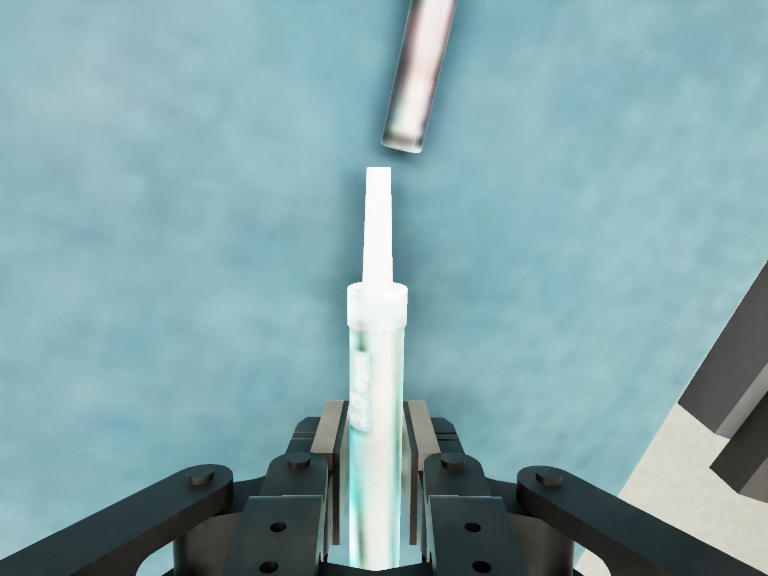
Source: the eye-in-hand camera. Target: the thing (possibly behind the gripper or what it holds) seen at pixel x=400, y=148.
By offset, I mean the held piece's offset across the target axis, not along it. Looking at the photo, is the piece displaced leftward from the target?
Yes
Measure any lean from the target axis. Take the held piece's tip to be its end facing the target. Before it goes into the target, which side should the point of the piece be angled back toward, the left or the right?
It should be angled back toward the right.
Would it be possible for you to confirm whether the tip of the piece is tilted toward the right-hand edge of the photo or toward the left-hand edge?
It is tilted toward the left-hand edge.
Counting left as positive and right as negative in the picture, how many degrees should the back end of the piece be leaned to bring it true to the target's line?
12°
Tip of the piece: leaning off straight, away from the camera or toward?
Away
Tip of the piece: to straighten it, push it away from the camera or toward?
Toward
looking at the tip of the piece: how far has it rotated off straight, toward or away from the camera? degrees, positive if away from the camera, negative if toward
+8°
